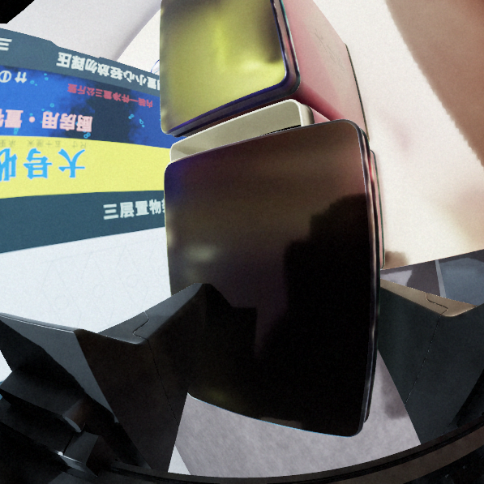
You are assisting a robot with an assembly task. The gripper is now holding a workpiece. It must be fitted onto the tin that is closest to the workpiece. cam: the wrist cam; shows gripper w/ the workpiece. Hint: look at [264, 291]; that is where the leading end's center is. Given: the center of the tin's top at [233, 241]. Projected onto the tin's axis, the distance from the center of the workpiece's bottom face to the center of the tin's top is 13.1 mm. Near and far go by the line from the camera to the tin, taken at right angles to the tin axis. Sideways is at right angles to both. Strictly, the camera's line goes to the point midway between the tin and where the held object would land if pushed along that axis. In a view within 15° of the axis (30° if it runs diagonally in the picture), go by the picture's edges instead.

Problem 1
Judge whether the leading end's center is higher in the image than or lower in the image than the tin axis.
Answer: lower
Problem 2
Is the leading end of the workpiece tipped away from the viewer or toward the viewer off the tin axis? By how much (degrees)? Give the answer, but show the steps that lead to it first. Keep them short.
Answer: If it were straight, the workpiece would be seen about 39° from end-on
It's seen about 30° from end-on
Its tail end leans 39 - 30 = 9° toward the viewer, so its leading end points away from the viewer
=> away, 9°
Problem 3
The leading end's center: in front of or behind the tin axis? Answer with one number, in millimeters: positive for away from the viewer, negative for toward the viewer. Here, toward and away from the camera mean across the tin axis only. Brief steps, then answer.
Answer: Leading end at [264, 291], tin at [233, 241]
Gap along the axis ≈ 13.1 mm
Pushed straight on, it lands at [279, 282]
Its miss has a component of 27.3 px toward the viewer
Scale that way ≈ 1.65 px/mm
Offset = 27.3 / 1.65 = 16.5 mm
=> -16.5
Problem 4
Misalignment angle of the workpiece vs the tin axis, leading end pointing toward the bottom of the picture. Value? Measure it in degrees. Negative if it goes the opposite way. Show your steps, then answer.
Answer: Leading end at [264, 291]
10 mm back along its center line: [252, 297]
If it were straight, that would be at [250, 299]
The difference has a component of 1.4 px toward the top of the picture
At about 2.53 px/mm, that's 1.4 / 2.53 = 0.6 mm
Its tail end leans asin(0.6 / 10) = 3° that way, so its leading end points toward the bottom of the picture
=> 3
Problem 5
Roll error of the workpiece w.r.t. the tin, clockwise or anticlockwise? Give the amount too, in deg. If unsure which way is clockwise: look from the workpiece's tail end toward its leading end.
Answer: 0°
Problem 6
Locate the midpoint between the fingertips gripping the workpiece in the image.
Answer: [281, 292]
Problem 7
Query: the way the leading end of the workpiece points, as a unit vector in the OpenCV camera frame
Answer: [0.49, -0.01, 0.87]
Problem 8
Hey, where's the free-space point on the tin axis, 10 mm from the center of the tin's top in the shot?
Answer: [220, 244]
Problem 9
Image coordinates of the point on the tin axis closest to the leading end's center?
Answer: [215, 246]
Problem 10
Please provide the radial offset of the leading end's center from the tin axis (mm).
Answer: 31.3 mm
